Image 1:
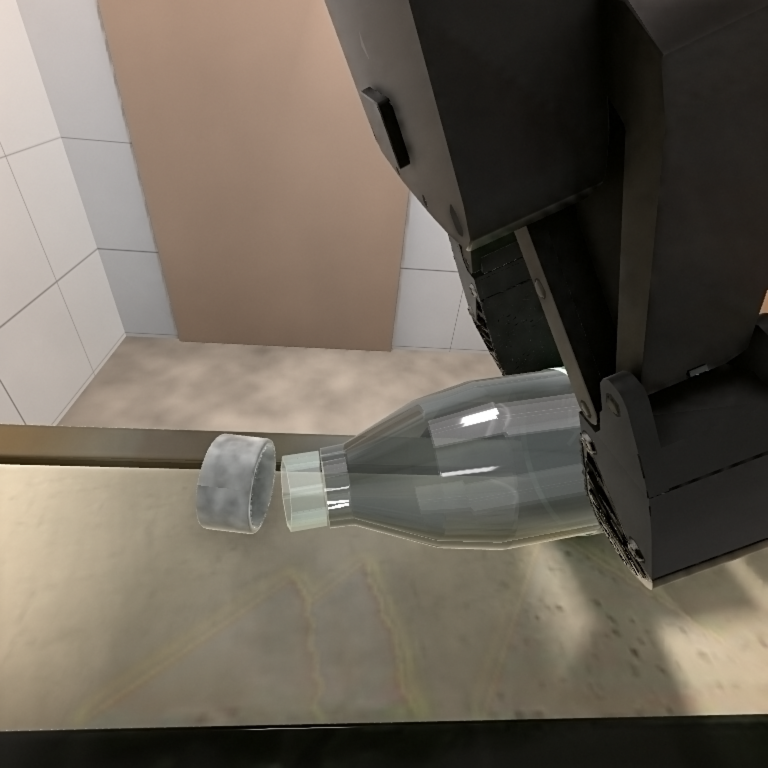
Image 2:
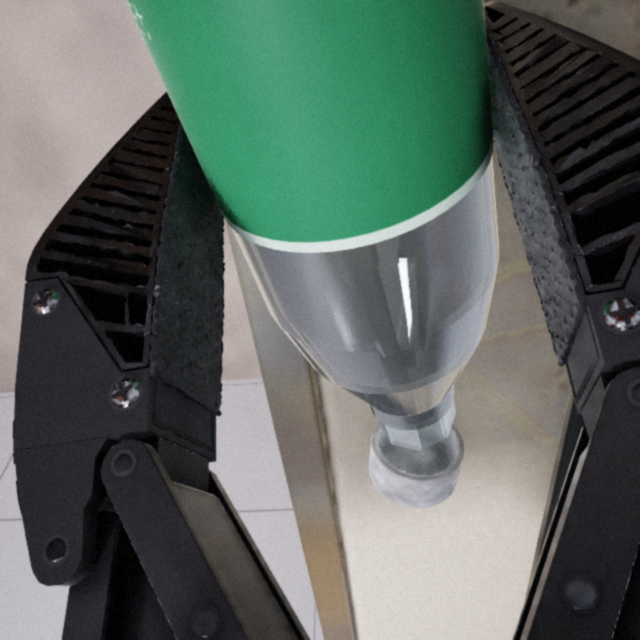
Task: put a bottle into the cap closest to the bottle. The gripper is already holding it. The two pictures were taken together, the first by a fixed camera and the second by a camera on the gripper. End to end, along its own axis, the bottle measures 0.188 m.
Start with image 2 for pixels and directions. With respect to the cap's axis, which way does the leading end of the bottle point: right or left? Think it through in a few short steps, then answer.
Leading end at (416,417)
50 mm back along its center line: (387,305)
If it were straight, that would be at (437,288)
The difference has a component of 45.6 px left
At about 3.95 px/mm, that's 45.6 / 3.95 = 11.5 mm
Its back end leans asin(11.5 / 50) = 13° that way, so its leading end points right
=> right

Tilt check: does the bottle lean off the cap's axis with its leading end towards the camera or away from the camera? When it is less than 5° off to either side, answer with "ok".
away

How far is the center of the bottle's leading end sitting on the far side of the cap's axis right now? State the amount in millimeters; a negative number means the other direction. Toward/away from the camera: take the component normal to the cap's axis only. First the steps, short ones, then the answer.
Image 2: leading end at (416,417), cap at (417,441)
Image 1: leading end at (286,493), cap at (263,485)
Let g be the gap along the axis, d the offset away from image 2's camera, and s the offset to the right in image 2
s ≈ -1.4 mm
In image 2 it looks 7.1 mm out along the axis: 0.64 g + 0.77 d = 7.1
In image 1 it looks 7.5 mm out along the axis: 0.97 g + 0.16 d - 0.18 s = 7.5
Solving: g = 6.9 mm, d = 3.5 mm
=> 3.5

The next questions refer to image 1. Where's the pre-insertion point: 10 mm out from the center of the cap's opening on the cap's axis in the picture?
(295,489)

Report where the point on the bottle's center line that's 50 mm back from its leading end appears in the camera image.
(438,469)

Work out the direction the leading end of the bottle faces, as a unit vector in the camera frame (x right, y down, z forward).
[-0.98, 0.13, -0.14]

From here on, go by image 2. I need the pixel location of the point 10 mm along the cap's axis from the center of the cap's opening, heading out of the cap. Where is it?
(421,420)

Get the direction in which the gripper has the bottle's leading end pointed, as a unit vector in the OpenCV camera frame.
[0.25, 0.68, 0.69]

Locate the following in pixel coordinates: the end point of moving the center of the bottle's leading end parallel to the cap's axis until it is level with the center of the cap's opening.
(414,432)

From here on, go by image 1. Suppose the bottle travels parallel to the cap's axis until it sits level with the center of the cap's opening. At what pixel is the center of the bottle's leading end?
(265,491)
